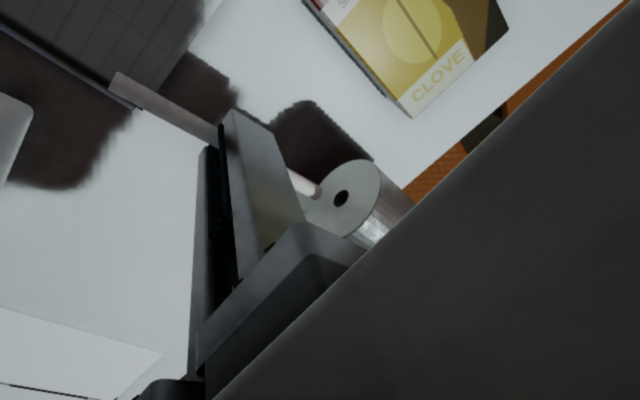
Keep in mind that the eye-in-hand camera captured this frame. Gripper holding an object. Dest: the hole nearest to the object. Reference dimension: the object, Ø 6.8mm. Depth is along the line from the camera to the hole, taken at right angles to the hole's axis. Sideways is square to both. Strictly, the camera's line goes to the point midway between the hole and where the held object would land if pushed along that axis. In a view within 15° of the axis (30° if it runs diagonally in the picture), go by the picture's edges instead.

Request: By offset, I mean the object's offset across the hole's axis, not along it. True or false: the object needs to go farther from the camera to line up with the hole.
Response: False

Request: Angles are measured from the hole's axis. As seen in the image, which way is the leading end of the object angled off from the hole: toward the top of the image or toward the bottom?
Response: top

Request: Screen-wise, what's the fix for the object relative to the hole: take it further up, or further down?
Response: Take it further up on the screen.

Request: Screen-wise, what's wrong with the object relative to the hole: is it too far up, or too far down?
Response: It's too far down on the screen.
